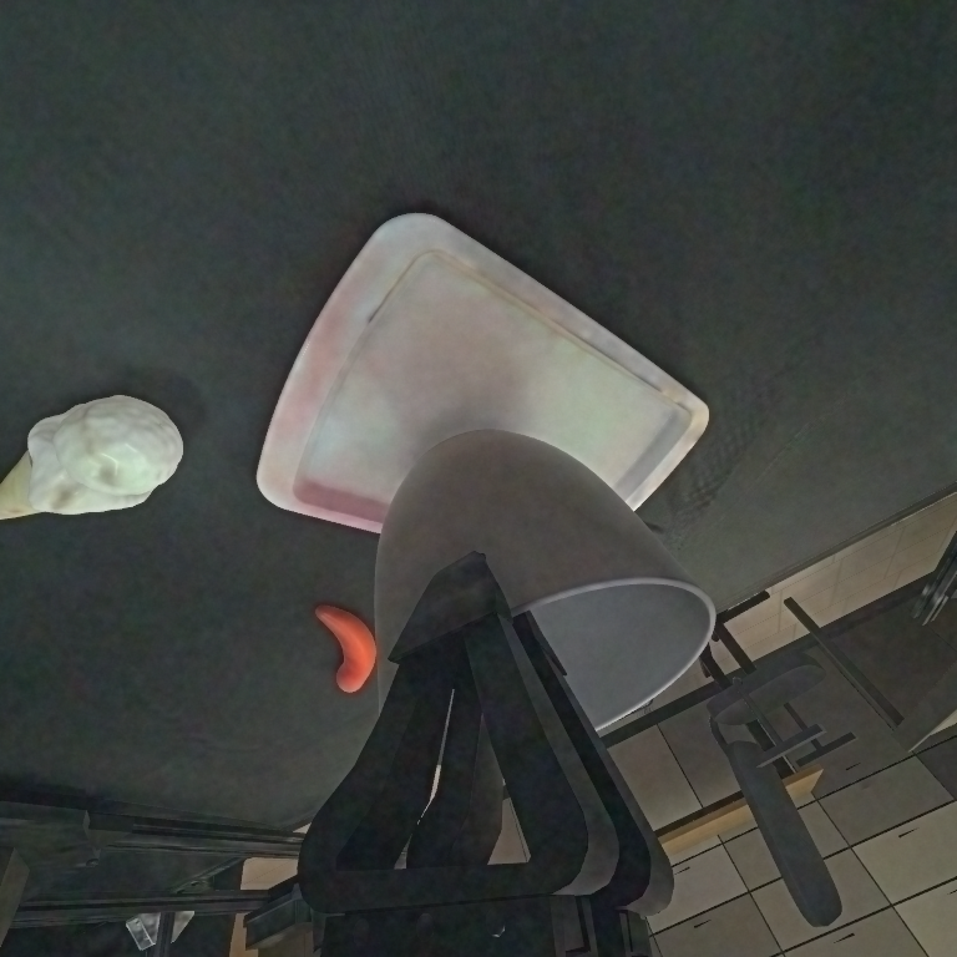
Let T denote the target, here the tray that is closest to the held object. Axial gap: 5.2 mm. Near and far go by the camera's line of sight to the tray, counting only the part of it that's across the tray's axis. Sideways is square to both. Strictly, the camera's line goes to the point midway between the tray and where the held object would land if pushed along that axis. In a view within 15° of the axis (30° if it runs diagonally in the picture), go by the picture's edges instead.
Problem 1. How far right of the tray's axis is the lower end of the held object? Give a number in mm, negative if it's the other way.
-26.0

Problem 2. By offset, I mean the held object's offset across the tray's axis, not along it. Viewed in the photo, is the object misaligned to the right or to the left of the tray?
Left

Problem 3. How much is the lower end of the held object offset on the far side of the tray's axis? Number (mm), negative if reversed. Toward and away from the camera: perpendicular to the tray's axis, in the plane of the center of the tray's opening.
5.6

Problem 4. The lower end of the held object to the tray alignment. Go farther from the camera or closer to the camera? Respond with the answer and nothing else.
Closer
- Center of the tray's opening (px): [512, 453]
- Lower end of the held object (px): [474, 488]
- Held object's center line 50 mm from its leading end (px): [503, 561]
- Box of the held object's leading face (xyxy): [400, 427, 543, 539]
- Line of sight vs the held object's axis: 45°
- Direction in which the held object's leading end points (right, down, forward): [-0.27, -0.64, 0.72]
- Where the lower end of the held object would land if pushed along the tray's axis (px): [471, 482]
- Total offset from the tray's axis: 26.6 mm
